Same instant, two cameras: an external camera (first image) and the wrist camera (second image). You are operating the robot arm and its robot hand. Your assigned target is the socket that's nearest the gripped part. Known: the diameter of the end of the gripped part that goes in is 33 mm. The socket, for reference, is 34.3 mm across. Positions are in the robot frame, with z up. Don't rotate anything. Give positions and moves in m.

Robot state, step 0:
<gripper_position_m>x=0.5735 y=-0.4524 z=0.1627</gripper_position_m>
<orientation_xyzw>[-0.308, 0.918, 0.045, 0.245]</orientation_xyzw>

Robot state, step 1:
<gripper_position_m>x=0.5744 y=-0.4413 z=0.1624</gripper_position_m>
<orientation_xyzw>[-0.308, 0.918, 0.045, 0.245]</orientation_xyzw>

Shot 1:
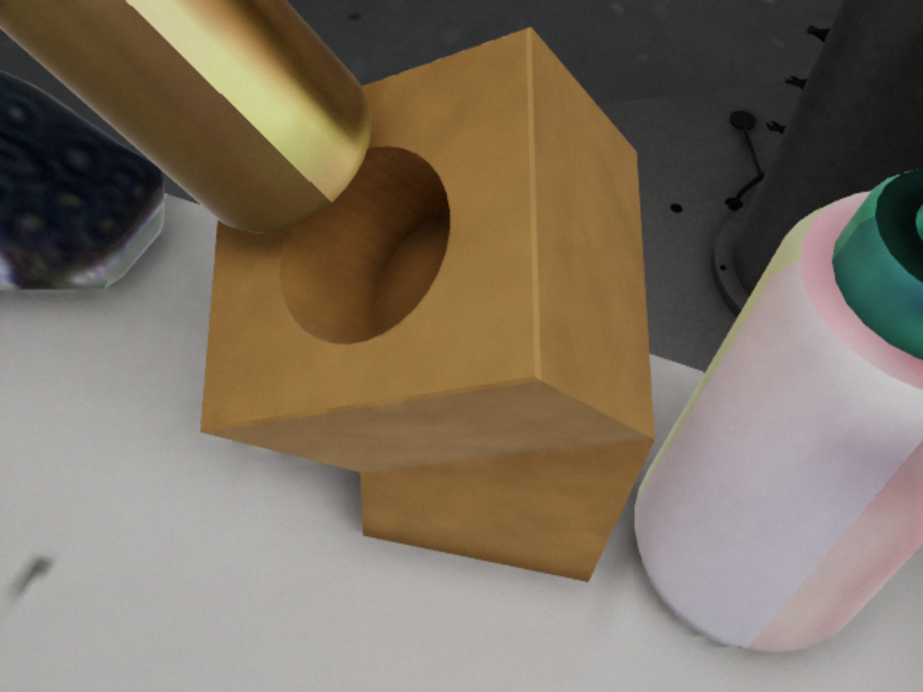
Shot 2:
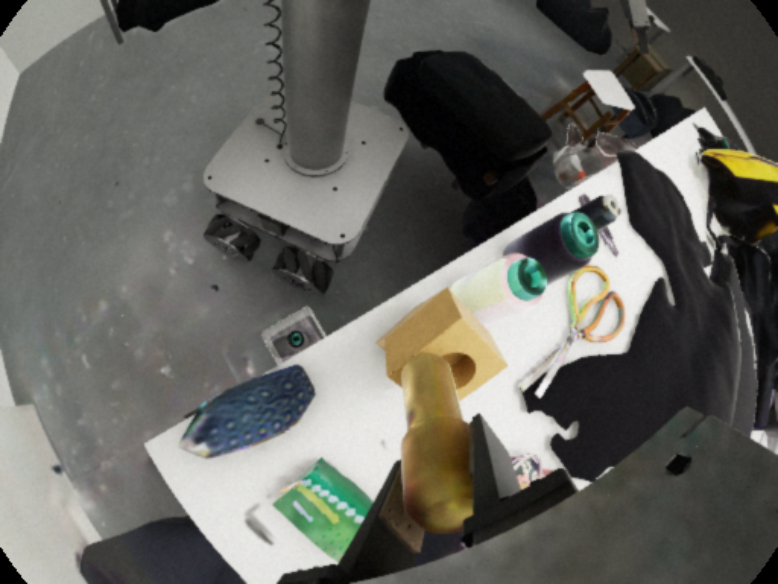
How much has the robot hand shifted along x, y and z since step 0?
x=0.0009 y=0.0111 z=-0.0003
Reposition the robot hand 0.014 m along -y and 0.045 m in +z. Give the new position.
x=0.5744 y=-0.4553 z=0.2074
